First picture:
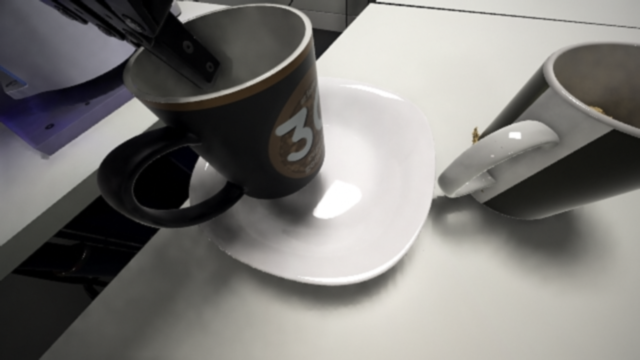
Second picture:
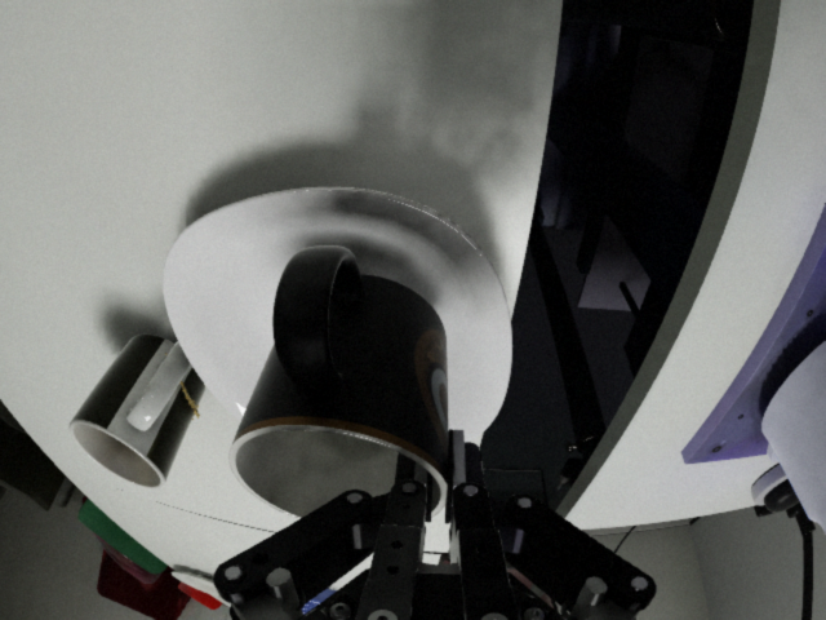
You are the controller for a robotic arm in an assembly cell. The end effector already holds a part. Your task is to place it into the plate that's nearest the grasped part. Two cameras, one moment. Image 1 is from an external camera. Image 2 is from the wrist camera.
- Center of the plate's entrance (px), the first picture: (316, 147)
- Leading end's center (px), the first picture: (276, 155)
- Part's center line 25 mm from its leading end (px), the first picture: (266, 135)
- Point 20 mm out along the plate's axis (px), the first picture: (313, 131)
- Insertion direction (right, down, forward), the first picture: [0.09, 0.49, 0.87]
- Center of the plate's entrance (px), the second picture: (326, 363)
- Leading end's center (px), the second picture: (365, 340)
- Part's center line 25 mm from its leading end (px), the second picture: (358, 374)
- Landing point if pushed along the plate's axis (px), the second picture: (366, 334)
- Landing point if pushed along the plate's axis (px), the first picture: (277, 158)

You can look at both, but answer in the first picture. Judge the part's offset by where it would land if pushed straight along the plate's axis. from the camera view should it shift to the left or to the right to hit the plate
to the right

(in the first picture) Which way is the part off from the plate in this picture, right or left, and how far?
Left, 36.2 mm

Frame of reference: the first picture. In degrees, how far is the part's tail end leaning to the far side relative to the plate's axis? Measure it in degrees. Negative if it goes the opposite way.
1

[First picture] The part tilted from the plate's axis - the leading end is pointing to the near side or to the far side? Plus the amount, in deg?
1° to the near side

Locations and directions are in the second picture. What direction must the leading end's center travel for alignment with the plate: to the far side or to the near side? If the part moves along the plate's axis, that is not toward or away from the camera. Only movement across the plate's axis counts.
Far side

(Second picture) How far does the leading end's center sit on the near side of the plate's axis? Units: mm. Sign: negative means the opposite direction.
31.7
